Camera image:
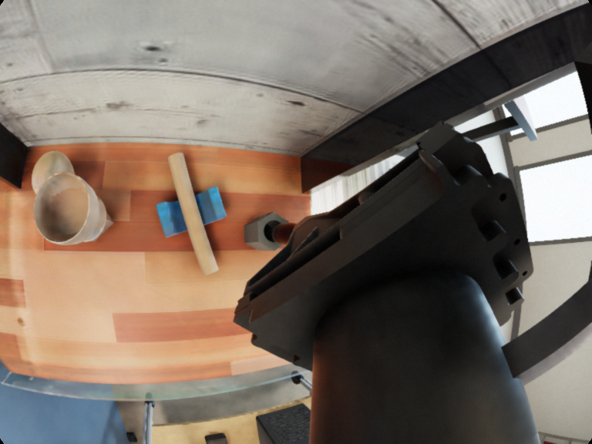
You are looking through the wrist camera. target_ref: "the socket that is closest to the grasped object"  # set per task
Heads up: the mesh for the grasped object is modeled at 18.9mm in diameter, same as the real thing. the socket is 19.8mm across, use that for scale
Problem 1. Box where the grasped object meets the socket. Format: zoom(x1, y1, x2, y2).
zoom(240, 190, 340, 290)
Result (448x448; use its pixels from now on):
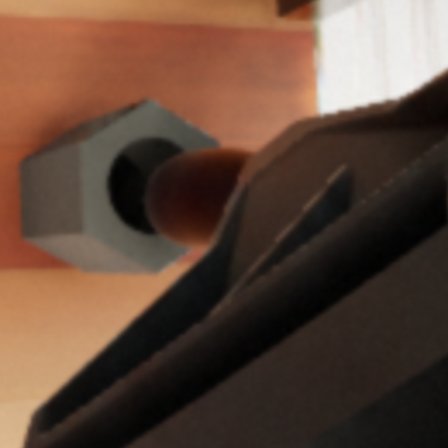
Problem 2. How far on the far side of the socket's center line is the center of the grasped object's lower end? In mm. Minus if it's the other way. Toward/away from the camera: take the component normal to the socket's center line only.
+4.3
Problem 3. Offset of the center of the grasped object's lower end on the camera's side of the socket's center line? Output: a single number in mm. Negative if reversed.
-4.3
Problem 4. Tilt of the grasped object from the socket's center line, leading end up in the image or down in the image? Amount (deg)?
1.8 degrees up
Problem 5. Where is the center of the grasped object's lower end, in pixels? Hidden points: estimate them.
[182, 200]
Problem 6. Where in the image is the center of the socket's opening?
[154, 185]
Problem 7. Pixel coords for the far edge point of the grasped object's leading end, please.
[221, 194]
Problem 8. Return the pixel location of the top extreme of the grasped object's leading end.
[176, 157]
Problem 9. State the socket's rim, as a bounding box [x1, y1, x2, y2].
[107, 136, 198, 234]
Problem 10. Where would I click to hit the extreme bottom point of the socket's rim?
[161, 234]
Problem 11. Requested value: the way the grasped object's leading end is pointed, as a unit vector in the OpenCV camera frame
[-0.43, 0.06, 0.90]
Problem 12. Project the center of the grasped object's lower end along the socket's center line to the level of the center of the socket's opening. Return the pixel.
[176, 201]
